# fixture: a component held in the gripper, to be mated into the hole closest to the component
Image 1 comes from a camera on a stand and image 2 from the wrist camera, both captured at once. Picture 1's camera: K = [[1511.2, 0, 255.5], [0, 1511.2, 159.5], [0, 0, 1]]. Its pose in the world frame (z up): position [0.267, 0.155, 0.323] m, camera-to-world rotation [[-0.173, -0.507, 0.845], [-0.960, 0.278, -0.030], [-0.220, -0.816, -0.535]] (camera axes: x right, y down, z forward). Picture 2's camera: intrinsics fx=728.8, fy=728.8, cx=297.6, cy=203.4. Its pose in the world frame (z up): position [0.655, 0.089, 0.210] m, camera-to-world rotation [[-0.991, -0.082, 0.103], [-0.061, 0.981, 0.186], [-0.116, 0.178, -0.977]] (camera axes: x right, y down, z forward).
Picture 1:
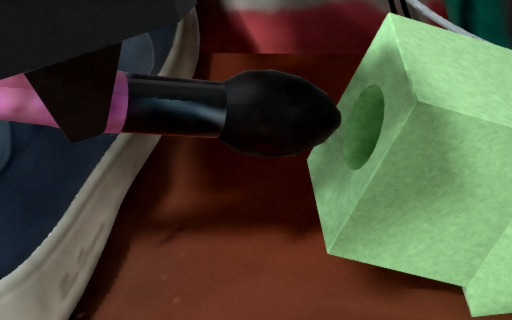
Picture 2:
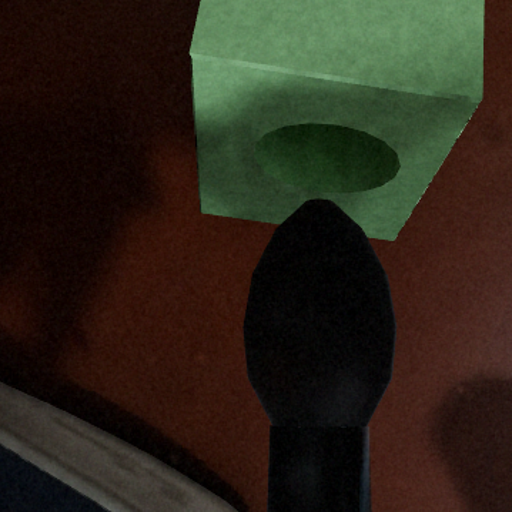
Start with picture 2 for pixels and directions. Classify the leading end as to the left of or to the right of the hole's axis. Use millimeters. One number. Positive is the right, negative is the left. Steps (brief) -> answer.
Leading end at [319, 202], hole at [326, 161]
Gap along the axis ≈ 8.8 mm
Pushed straight in, it lands at [324, 160]
Its miss has a component of 2.4 px to the left
Scale that way ≈ 5.26 px/mm
Offset = 2.4 / 5.26 = 0.5 mm
Answer: -0.5
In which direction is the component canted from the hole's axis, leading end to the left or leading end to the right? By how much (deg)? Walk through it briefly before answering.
Leading end at [319, 202]
30 mm back along its center line: [319, 368]
If it were straight, that would be at [300, 364]
The difference has a component of 19.4 px to the right
At about 5.85 px/mm, that's 19.4 / 5.85 = 3.3 mm
Its back end leans asin(3.3 / 30) = 6° that way, so its leading end points to the left
Answer: left, 6°
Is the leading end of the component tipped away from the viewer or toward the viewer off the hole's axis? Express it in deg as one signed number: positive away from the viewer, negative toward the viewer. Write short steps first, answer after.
If it were straight, the component would be seen about 66° from end-on
It's seen about 74° from end-on
Its back end leans 74 - 66 = 8° away from the viewer, so its leading end points toward the viewer
Answer: -8
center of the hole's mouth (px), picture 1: [363, 127]
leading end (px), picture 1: [337, 119]
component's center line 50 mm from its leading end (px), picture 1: [184, 107]
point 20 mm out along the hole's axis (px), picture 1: [305, 111]
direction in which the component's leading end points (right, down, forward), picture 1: [0.94, 0.06, 0.35]
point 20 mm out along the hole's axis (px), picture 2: [315, 259]
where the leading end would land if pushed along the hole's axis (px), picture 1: [363, 126]
